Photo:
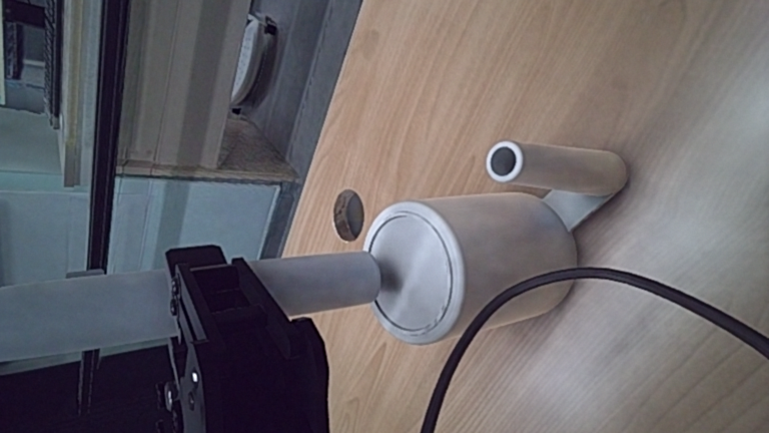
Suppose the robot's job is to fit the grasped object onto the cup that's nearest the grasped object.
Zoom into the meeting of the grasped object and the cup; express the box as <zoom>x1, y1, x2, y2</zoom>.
<zoom>270, 130, 560, 420</zoom>
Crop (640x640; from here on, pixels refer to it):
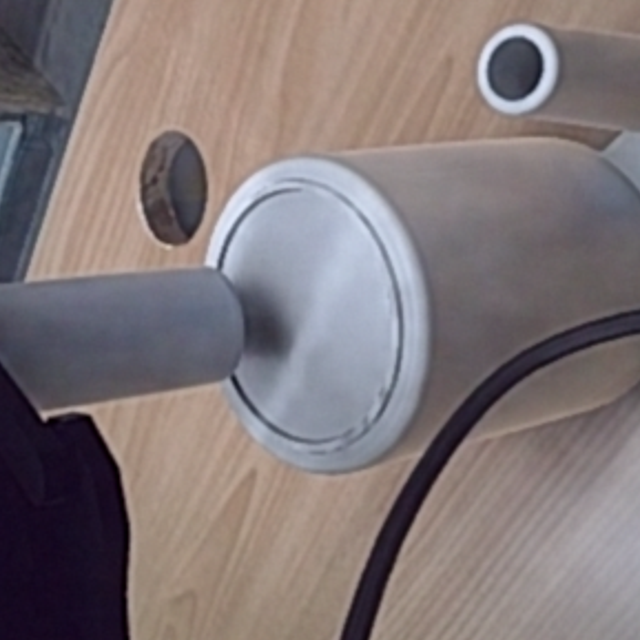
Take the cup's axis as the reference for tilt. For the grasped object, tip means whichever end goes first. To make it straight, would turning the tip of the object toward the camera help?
No
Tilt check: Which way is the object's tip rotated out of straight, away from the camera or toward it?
The tip is rotated 11° toward the camera.
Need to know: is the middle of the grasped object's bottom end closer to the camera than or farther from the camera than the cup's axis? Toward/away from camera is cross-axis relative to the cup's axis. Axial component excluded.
farther
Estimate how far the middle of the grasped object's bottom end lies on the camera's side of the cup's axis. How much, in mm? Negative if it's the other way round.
-13.1
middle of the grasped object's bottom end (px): [217, 323]
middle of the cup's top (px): [297, 314]
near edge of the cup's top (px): [423, 296]
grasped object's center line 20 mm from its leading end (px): [128, 334]
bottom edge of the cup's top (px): [321, 477]
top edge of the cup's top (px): [275, 159]
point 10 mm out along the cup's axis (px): [261, 319]
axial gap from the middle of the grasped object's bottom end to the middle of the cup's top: 10.7 mm
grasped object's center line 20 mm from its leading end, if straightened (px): [137, 334]
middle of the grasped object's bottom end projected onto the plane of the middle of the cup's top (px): [255, 317]
